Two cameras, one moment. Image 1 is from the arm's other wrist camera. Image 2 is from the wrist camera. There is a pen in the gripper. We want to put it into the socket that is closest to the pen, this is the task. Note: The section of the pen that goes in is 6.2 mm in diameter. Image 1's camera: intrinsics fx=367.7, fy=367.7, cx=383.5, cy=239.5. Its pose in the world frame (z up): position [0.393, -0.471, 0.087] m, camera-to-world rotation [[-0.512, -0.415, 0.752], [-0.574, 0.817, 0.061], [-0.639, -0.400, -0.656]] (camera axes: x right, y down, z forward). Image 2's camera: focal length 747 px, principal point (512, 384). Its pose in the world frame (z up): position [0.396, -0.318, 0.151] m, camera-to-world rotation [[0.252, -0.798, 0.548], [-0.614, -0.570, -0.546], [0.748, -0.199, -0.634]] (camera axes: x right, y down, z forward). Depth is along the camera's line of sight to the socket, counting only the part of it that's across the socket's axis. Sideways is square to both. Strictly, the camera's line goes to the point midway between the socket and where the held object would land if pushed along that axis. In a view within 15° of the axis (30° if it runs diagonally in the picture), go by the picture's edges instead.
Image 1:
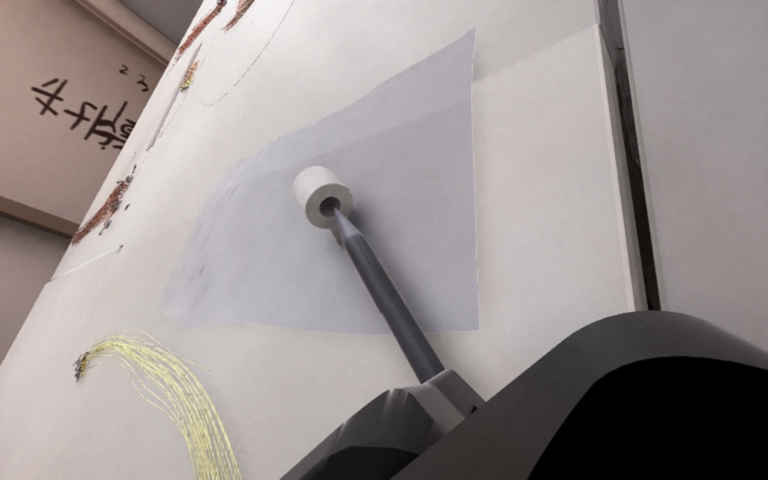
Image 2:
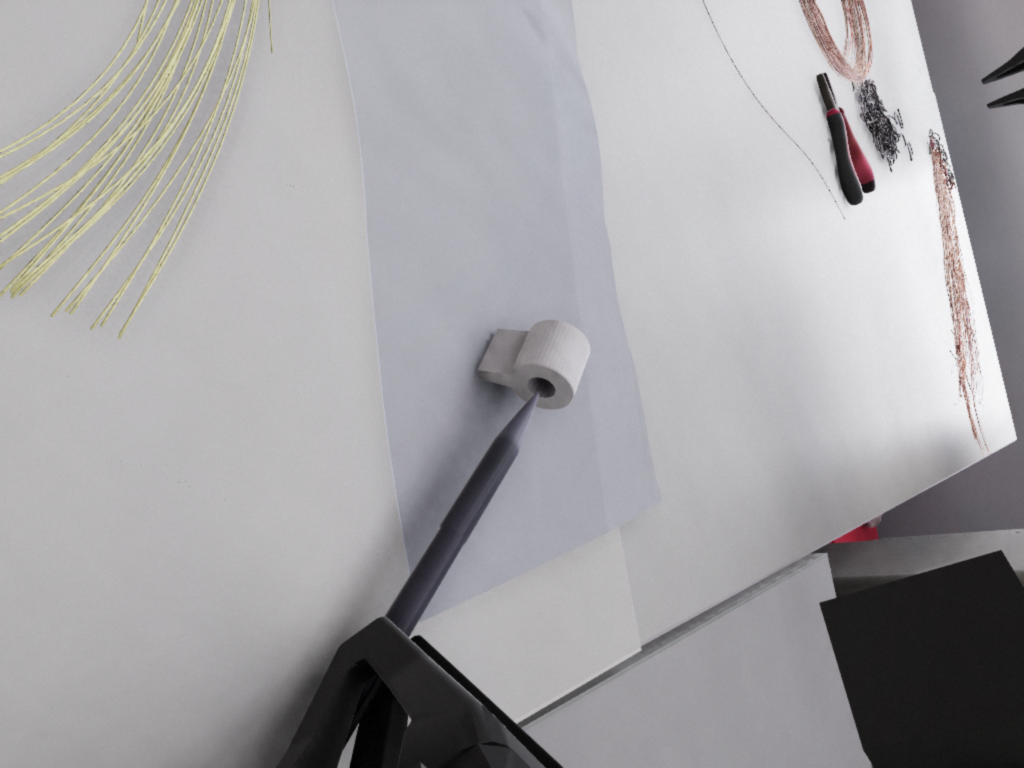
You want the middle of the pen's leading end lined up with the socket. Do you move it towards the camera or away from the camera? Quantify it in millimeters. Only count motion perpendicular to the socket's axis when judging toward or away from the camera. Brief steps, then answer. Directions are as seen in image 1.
Image 1: leading end at (334, 207), socket at (330, 207)
Image 2: leading end at (538, 392), socket at (541, 387)
Let g be the gap along the axis, d the offset away from image 1's camera, and s the offset to the right in image 1
s ≈ 1.2 mm
In image 1 it looks 1.3 mm out along the axis: 0.54 g + 0.84 d - 0.01 s = 1.3
In image 2 it looks 1.6 mm out along the axis: 0.79 g + 0.33 d + 0.52 s = 1.6
Solving: g = 0.8 mm, d = 1.0 mm
Answer: Towards, 1.0 mm
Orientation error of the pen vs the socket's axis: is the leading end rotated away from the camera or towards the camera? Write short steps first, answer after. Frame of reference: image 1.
Leading end at (334, 207)
50 mm back along its center line: (380, 286)
If it were straight, that would be at (384, 272)
The difference has a component of 8.8 px away from the camera
At about 2.0 px/mm, that's 8.8 / 2.0 = 4.4 mm
Its tail end leans asin(4.4 / 50) = 5° that way, so its leading end points towards the camera
Answer: Towards
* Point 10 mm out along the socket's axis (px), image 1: (338, 217)
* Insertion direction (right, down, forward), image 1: [-0.45, -0.50, 0.74]
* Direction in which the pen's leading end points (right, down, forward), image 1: [-0.41, -0.61, 0.68]
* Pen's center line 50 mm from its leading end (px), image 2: (469, 507)
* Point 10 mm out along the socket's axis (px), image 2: (532, 410)
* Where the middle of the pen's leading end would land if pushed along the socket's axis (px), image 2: (539, 390)
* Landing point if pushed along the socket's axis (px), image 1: (333, 206)
